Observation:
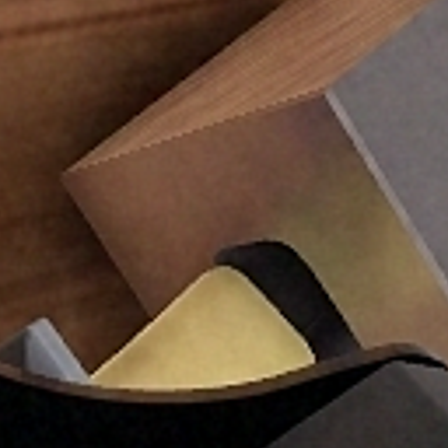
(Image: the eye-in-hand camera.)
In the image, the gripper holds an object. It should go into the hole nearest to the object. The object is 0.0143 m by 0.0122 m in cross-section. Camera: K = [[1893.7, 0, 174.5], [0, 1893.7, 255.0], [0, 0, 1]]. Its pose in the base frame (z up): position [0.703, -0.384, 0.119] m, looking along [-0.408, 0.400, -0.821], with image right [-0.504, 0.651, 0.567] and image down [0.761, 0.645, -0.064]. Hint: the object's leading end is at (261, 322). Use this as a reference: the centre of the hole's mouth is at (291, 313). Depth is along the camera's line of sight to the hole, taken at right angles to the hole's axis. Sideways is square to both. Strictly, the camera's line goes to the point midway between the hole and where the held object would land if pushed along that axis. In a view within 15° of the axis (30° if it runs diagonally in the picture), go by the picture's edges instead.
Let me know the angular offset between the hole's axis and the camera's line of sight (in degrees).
58
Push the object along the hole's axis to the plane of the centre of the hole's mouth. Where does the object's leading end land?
(286, 300)
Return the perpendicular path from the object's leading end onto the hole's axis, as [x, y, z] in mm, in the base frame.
[0.4, 1.5, -0.5]
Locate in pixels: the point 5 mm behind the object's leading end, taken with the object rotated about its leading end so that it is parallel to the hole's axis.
(227, 353)
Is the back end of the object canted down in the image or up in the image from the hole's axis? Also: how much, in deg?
0 degrees
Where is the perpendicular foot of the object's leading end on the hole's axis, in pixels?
(265, 336)
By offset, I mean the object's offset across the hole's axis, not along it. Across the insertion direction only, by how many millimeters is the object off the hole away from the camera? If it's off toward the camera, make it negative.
-1.1 mm
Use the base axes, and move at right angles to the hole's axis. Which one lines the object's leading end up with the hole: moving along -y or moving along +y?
+y
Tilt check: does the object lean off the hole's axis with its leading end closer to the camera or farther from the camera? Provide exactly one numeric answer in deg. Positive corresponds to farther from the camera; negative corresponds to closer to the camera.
-1
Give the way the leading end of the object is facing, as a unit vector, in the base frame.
[-0.96, 0.27, 0.02]
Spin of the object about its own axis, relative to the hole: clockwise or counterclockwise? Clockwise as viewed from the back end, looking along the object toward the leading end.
Counterclockwise
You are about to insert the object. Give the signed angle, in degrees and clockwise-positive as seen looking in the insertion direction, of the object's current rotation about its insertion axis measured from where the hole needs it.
-20°
